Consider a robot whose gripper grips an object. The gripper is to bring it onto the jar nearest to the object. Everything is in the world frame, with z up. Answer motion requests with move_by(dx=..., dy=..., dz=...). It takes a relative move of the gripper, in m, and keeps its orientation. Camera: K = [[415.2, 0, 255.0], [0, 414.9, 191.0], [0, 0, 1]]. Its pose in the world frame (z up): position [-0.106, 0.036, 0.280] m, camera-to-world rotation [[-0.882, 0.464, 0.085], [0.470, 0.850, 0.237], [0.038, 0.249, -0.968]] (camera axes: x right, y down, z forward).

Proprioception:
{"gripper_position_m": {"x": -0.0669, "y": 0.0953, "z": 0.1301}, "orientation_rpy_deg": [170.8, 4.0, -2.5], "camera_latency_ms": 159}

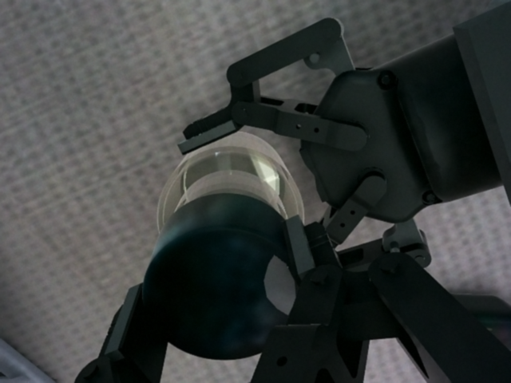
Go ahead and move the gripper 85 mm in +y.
move_by(dx=0.0000, dy=0.0850, dz=0.0000)
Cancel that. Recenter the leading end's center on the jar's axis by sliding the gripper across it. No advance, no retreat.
move_by(dx=-0.0026, dy=-0.0024, dz=0.0000)
